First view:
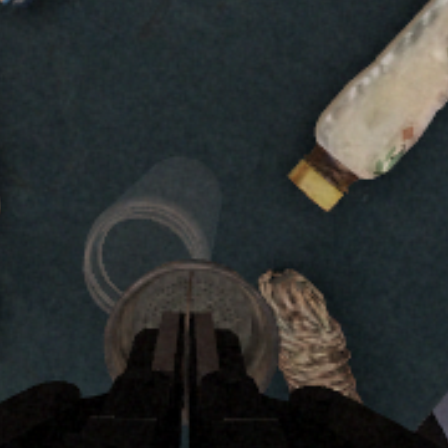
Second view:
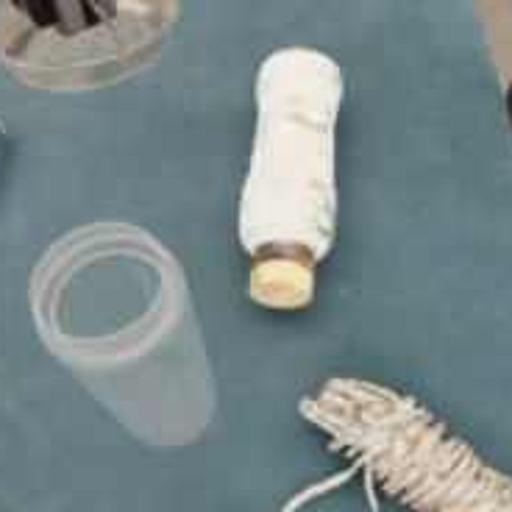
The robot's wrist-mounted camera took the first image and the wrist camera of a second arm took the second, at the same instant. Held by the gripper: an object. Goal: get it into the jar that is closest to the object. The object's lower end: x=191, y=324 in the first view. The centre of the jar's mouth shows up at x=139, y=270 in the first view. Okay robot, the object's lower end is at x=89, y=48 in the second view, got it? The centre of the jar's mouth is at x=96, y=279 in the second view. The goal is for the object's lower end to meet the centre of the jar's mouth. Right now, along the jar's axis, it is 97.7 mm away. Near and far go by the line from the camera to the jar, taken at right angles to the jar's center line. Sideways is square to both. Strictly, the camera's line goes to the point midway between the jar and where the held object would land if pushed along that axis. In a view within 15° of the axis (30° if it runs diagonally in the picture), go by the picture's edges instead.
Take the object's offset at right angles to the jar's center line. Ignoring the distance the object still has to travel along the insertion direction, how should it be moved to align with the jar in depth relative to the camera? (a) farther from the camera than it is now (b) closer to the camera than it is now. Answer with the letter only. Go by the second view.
b
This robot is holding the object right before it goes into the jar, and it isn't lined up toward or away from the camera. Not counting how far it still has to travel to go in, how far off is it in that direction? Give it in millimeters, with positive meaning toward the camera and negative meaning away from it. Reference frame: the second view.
-23.0 mm
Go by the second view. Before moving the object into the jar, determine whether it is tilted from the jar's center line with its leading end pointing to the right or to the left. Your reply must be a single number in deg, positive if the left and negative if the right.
5
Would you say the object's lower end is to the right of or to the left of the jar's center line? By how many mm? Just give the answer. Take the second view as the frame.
30.4 mm right
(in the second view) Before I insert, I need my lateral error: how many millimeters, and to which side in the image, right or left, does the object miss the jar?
30.4 mm, right
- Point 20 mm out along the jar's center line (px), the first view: x=132, y=284
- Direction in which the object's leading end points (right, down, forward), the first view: [0.00, -0.20, 0.98]
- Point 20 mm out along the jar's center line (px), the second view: x=82, y=256
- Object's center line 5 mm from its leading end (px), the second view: x=87, y=36
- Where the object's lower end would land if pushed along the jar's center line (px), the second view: x=147, y=209
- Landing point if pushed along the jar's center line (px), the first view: x=209, y=240
